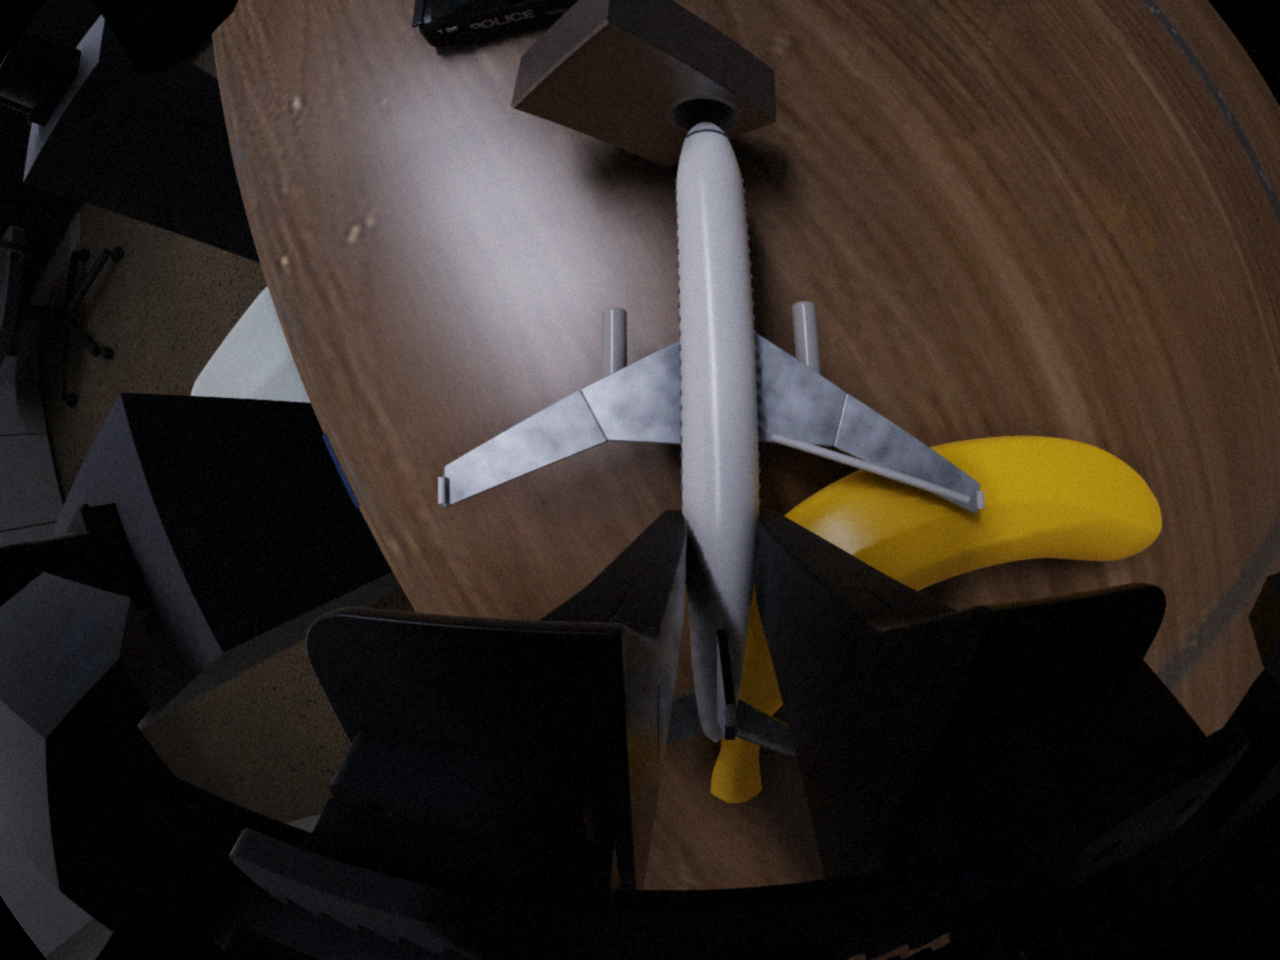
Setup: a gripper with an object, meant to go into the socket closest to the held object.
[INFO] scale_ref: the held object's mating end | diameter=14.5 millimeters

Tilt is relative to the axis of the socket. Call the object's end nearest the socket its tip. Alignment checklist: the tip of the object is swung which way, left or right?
left
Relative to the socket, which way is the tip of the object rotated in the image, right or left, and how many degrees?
Left, 5 degrees
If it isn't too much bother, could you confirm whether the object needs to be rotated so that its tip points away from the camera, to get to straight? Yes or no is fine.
No
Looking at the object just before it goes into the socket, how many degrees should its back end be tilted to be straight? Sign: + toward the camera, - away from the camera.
-6°
